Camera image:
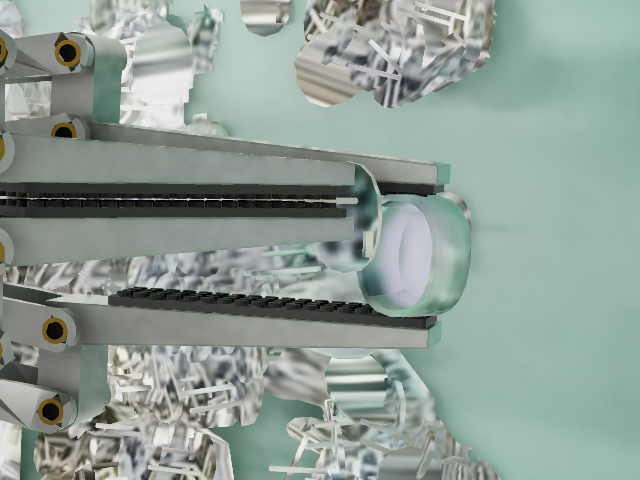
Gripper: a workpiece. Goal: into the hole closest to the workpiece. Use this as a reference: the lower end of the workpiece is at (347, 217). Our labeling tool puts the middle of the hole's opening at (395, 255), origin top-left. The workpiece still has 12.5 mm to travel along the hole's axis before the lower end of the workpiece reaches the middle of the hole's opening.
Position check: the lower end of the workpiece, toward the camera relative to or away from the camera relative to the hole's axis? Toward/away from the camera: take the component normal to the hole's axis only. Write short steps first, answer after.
Leading end at (347, 217), hole at (395, 255)
Gap along the axis ≈ 12.5 mm
Pushed straight in, it lands at (386, 217)
Its miss has a component of 9.1 px away from the camera
Scale that way ≈ 3.43 px/mm
Offset = 9.1 / 3.43 = 2.7 mm
Final answer: Away
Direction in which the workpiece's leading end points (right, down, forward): [0.69, -0.02, 0.72]
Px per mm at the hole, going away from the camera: 3.4
